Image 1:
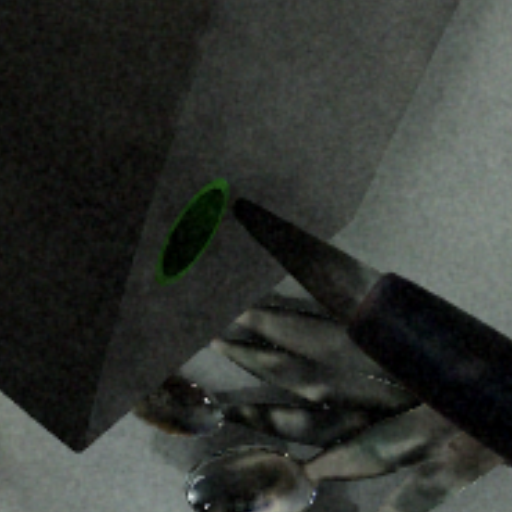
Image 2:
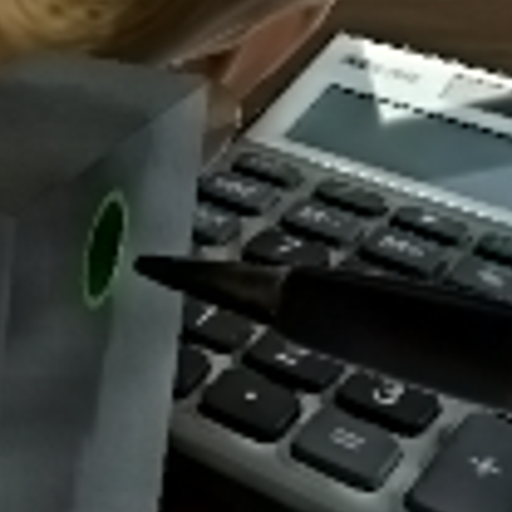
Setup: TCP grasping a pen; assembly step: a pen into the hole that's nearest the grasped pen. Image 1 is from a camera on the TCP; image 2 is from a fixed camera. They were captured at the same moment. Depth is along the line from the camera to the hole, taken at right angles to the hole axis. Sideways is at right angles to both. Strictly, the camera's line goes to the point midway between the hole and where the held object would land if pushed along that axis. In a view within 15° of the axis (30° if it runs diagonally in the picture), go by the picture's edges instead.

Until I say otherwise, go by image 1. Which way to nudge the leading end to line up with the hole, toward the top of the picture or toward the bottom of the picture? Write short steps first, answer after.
Leading end at [234, 203], hole at [193, 233]
Gap along the axis ≈ 2.1 mm
Pushed straight in, it lands at [218, 192]
Its miss has a component of 47.7 px toward the top of the picture
Scale that way ≈ 9.8 px/mm
Offset = 47.7 / 9.8 = 4.9 mm
=> down
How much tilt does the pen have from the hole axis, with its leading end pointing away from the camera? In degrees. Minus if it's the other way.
-2
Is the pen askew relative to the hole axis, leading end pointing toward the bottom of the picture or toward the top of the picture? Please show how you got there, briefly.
Leading end at [234, 203]
20 mm back along its center line: [394, 323]
If it were straight, that would be at [404, 307]
The difference has a component of 17.7 px toward the bottom of the picture
At about 10.19 px/mm, that's 17.7 / 10.19 = 1.7 mm
Its tail end leans asin(1.7 / 20) = 5° that way, so its leading end points toward the top of the picture
=> up
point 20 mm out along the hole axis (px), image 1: [360, 339]
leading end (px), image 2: [134, 262]
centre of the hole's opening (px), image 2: [105, 248]
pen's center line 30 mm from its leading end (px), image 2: [419, 335]
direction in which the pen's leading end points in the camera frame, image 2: [-0.86, -0.18, 0.48]
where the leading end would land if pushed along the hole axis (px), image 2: [116, 258]
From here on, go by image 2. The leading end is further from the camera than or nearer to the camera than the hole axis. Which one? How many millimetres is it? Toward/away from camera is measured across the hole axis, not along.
further, 4.8 mm
